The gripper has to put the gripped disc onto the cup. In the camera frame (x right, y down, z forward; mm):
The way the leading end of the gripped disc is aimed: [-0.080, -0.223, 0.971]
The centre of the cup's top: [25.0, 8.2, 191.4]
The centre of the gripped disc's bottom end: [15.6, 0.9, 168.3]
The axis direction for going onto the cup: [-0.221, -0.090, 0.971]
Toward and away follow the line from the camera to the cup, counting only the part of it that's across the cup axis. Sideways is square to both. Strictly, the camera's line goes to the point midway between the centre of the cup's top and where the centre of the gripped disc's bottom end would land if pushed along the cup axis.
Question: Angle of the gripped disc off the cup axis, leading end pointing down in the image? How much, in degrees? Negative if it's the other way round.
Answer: -10
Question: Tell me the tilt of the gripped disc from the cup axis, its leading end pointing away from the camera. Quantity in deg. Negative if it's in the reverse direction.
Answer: 5
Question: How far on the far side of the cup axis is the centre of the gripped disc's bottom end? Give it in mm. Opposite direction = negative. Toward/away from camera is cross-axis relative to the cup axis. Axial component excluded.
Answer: -16
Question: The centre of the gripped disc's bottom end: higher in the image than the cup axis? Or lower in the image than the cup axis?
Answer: Higher
